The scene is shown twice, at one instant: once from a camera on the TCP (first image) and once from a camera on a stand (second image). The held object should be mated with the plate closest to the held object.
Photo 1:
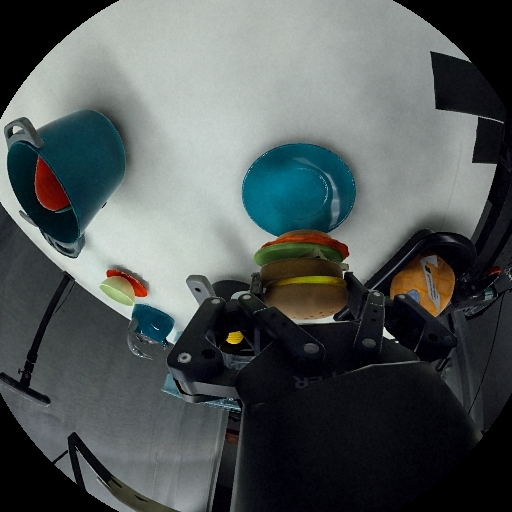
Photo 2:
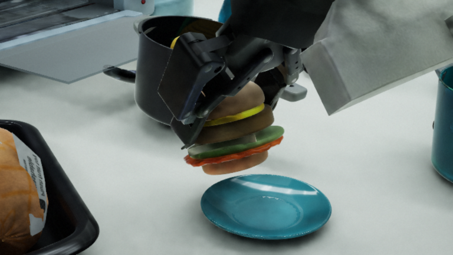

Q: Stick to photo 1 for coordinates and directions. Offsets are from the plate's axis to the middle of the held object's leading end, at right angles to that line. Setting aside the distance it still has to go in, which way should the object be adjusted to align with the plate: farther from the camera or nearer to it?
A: Nearer
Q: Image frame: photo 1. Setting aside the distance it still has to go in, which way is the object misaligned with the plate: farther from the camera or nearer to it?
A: Farther
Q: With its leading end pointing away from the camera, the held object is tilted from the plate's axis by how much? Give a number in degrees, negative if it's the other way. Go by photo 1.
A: -20
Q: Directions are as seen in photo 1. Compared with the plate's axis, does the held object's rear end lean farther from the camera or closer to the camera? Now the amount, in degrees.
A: 20° farther
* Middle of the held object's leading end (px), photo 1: [303, 241]
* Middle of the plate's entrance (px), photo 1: [299, 199]
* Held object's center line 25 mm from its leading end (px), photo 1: [304, 269]
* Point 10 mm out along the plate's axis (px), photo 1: [299, 206]
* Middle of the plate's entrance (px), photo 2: [266, 202]
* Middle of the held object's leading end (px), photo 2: [236, 165]
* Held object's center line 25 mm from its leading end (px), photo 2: [228, 134]
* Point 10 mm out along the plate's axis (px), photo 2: [266, 191]
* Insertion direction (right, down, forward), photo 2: [-0.03, 0.92, 0.39]
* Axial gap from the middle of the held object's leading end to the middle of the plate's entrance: 21.7 mm
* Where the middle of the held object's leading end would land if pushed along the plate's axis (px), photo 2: [235, 190]
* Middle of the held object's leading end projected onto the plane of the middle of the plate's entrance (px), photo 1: [302, 225]
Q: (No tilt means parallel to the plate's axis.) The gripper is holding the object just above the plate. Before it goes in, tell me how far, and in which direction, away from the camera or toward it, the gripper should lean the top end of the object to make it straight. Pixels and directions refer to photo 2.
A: 13 degrees, toward the camera
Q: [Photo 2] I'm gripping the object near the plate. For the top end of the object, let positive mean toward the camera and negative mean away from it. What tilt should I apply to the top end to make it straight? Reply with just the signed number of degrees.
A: 13
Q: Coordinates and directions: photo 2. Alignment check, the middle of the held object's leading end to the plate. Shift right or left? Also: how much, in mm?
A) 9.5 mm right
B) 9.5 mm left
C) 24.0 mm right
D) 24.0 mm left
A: C
